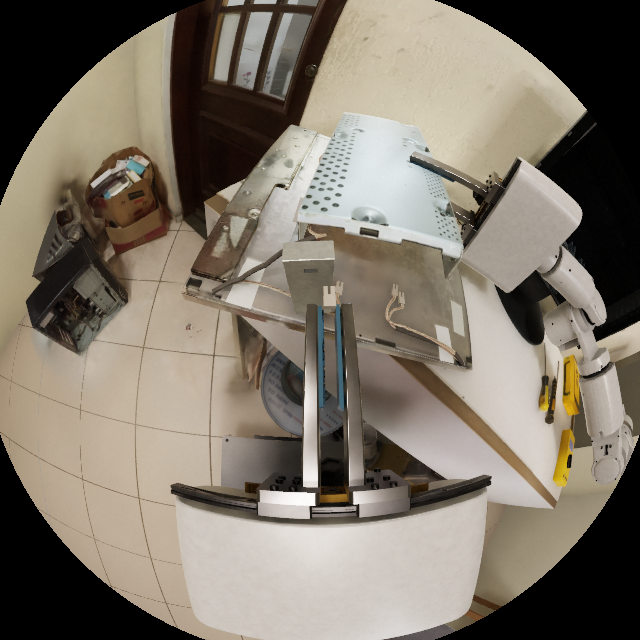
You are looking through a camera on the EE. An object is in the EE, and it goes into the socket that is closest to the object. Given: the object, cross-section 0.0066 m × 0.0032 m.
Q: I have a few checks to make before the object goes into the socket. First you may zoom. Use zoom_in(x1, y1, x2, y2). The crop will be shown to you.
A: zoom_in(270, 240, 370, 340)
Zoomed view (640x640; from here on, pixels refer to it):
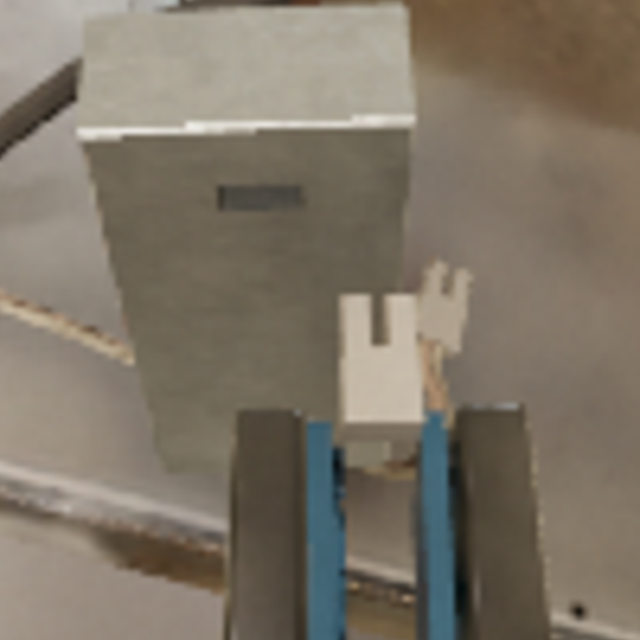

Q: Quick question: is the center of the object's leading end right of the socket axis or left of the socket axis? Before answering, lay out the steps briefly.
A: Leading end at (377, 303), socket at (260, 197)
Gap along the axis ≈ 10.4 mm
Pushed straight in, it lands at (371, 204)
Its miss has a component of 110.6 px right
Scale that way ≈ 11.25 px/mm
Offset = 110.6 / 11.25 = 9.8 mm
So: right
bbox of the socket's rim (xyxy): [216, 183, 303, 212]
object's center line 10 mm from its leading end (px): (382, 400)
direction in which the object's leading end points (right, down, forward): [-0.02, -0.87, 0.49]
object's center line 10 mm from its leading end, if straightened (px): (383, 408)
